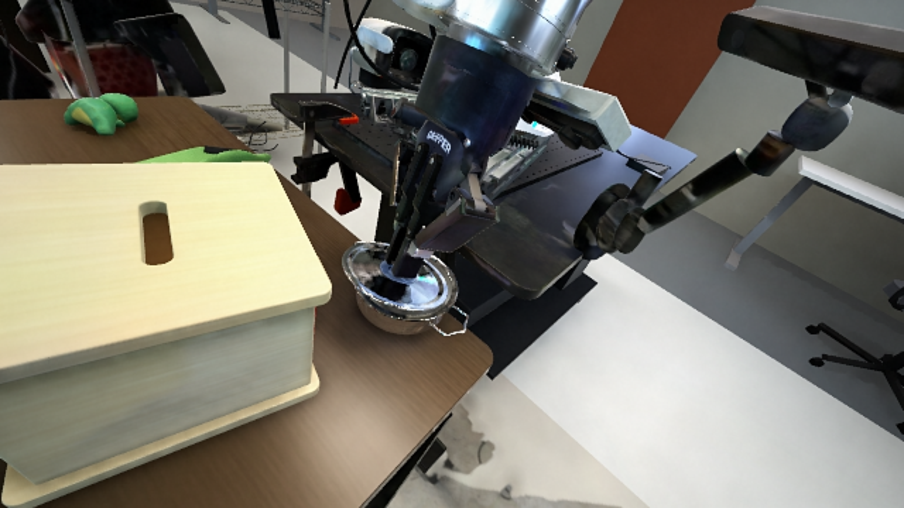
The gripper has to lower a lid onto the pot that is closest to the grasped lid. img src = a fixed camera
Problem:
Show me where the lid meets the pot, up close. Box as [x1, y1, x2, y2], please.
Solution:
[250, 140, 510, 400]
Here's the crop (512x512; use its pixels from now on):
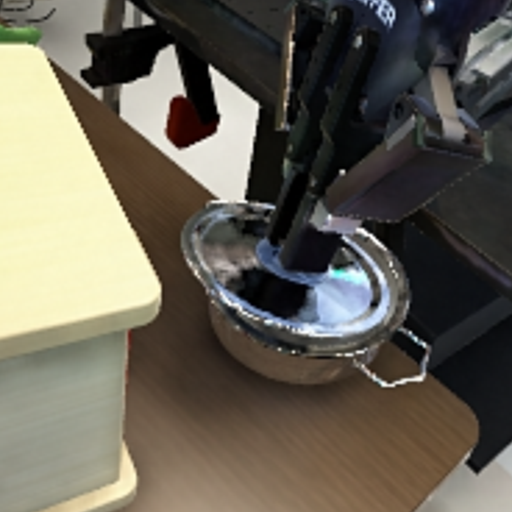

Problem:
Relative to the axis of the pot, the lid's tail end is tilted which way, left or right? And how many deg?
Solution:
Right, 8°

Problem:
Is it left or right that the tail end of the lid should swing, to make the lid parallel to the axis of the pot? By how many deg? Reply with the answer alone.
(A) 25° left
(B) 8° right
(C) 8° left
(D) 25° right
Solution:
C

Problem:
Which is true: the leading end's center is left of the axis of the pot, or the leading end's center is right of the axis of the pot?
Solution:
Left

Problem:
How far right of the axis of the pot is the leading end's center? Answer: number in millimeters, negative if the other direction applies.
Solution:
-10.2

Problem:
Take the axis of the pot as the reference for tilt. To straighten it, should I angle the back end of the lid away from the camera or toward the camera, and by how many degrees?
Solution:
Toward the camera, 11 degrees

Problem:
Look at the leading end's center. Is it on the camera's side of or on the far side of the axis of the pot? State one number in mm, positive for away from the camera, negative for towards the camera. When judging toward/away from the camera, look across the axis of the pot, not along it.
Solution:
-14.3
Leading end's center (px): (289, 266)
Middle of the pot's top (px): (310, 274)
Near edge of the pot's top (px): (291, 353)
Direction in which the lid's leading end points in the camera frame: [-0.41, 0.82, 0.41]
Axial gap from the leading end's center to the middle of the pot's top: 14.8 mm
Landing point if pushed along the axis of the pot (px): (283, 289)
